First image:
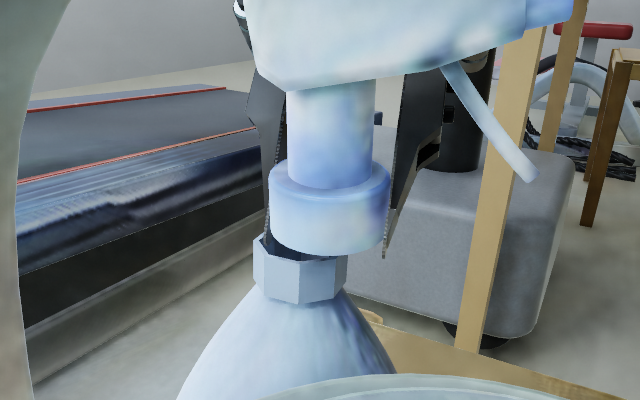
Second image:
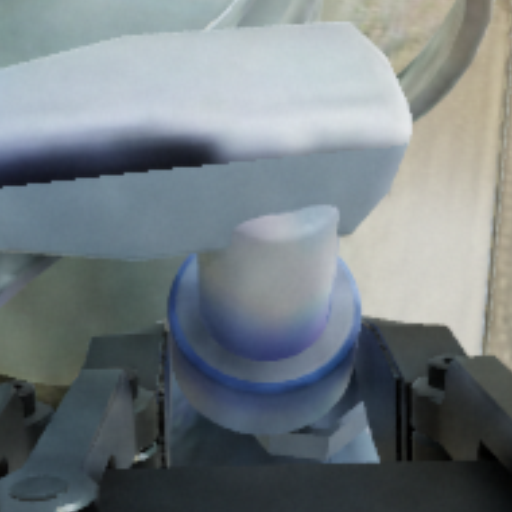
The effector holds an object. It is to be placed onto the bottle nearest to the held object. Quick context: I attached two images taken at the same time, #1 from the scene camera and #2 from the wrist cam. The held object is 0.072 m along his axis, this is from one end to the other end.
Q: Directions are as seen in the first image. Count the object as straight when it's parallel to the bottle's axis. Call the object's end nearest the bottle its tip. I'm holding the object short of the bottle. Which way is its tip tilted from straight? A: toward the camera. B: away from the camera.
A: B
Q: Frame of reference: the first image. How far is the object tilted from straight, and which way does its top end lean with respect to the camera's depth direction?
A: 4.9 degrees, top end toward the camera
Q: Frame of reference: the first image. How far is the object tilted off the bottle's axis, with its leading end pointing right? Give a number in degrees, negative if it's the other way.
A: +2.1
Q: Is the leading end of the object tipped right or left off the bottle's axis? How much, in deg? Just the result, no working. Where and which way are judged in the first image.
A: Right, 2.1°
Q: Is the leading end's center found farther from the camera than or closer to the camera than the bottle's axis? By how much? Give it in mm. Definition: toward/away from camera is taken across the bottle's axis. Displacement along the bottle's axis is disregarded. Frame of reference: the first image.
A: Closer, 2 mm
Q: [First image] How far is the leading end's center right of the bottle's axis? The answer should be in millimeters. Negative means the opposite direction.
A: +8
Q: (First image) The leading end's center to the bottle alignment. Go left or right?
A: Left
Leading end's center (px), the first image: [328, 225]
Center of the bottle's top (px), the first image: [301, 242]
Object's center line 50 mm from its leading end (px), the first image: [331, 39]
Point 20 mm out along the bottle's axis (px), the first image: [303, 175]
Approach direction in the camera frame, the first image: [-0.04, 0.93, 0.36]
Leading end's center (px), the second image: [262, 348]
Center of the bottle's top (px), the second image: [306, 366]
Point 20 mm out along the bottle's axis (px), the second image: [311, 318]
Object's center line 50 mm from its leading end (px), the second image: [271, 180]
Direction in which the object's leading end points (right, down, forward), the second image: [-0.02, 0.63, 0.77]
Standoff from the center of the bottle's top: 7 mm
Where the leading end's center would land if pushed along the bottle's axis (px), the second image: [262, 363]
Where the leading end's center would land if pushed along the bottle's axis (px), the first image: [327, 247]
